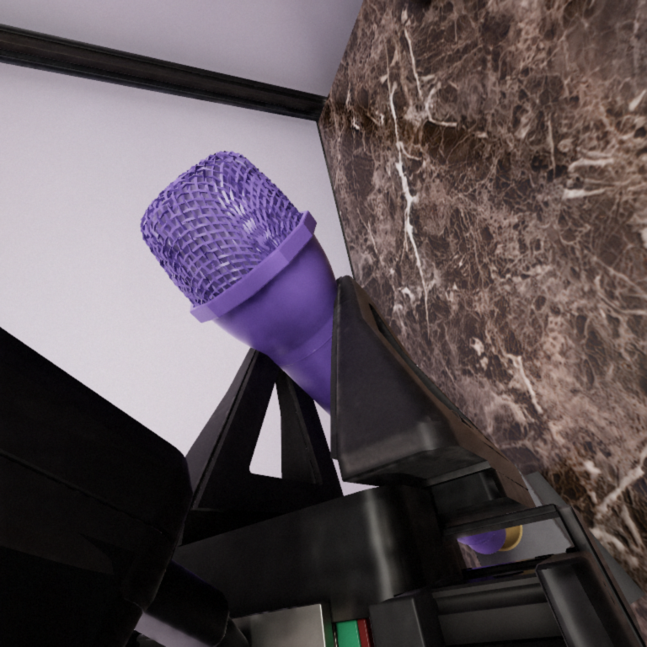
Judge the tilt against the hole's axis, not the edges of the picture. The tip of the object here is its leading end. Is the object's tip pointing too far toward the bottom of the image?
Yes
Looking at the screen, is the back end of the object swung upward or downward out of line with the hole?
upward
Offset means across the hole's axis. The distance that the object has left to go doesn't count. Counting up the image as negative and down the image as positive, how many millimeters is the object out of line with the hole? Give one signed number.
+7.5 mm
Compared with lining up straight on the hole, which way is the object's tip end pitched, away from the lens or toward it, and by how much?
Toward the lens, 9°
